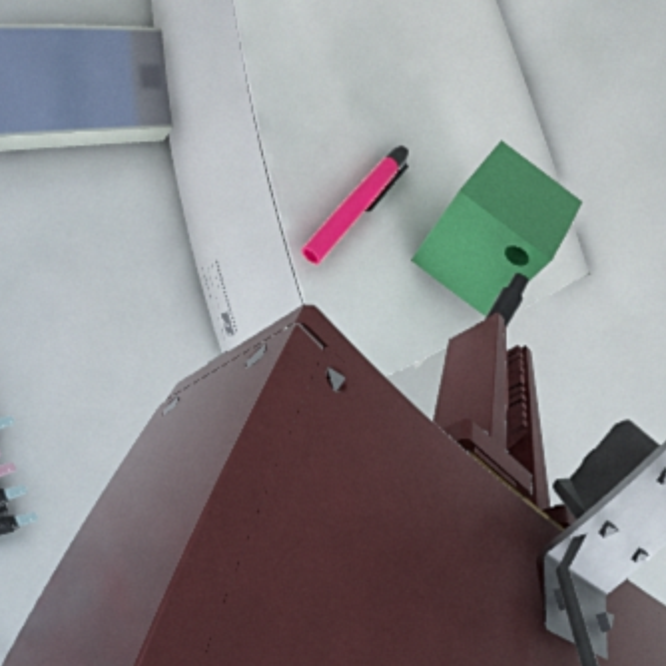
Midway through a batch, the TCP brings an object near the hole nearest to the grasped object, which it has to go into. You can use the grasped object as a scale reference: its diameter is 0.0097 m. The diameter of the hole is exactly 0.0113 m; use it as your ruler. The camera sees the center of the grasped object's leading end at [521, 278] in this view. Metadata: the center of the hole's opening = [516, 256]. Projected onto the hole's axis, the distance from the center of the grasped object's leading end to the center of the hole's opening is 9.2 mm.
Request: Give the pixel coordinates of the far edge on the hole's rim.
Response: [512, 263]
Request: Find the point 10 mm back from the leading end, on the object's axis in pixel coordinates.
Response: [511, 296]
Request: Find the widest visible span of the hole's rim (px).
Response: 27
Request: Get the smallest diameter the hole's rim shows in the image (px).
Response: 18
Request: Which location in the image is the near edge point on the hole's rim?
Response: [521, 248]
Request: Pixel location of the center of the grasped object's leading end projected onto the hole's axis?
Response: [508, 270]
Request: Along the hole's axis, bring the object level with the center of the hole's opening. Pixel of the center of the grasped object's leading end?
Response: [529, 264]
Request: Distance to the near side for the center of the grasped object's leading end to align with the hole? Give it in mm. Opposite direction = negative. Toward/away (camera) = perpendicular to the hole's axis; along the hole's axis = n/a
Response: 0
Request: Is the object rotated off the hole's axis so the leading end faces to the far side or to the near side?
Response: near side
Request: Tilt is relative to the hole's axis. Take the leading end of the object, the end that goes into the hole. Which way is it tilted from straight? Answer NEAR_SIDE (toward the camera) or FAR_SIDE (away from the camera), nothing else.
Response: NEAR_SIDE
